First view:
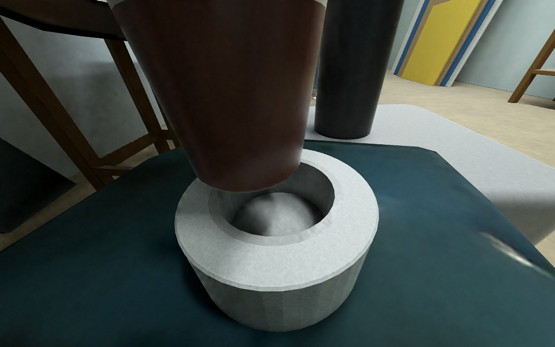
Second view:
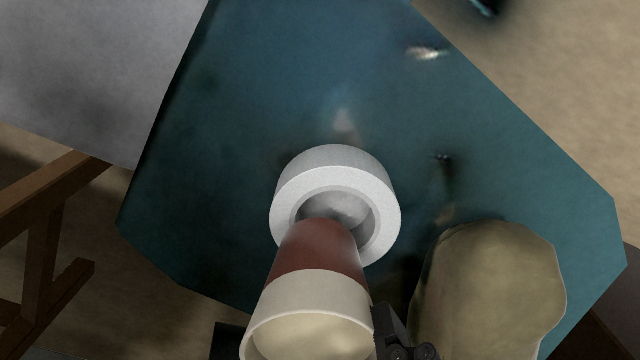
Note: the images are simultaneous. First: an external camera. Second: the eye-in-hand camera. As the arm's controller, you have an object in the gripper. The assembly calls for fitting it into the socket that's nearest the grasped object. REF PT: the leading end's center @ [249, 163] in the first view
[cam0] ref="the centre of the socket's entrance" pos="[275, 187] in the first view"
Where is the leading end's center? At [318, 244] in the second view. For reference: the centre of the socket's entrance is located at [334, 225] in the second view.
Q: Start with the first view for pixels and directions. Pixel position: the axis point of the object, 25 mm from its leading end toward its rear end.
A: [241, 105]
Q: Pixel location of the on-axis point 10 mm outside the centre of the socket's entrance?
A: [274, 169]
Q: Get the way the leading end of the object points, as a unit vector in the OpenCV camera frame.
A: [0.04, 0.83, 0.56]
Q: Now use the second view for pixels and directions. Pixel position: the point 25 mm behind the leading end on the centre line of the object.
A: [317, 274]
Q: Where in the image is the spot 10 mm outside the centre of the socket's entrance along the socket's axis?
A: [334, 235]
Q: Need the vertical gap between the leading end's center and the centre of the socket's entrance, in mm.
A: 10
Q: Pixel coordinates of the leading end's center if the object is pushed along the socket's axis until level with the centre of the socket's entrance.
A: [319, 235]
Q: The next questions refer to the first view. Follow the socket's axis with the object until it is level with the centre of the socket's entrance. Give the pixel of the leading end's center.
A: [252, 180]
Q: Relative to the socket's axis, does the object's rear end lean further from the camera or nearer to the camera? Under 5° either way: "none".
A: none
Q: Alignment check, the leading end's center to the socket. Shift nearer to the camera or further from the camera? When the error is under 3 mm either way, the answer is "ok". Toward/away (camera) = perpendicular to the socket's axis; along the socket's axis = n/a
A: Nearer
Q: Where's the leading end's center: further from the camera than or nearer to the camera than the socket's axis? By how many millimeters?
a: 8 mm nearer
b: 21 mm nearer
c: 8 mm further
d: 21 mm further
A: c
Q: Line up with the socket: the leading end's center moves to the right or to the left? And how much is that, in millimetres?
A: 10 mm right
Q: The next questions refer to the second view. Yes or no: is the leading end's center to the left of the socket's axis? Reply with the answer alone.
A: Yes
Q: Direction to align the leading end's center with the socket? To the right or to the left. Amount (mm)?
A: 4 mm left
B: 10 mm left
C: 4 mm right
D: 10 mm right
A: D
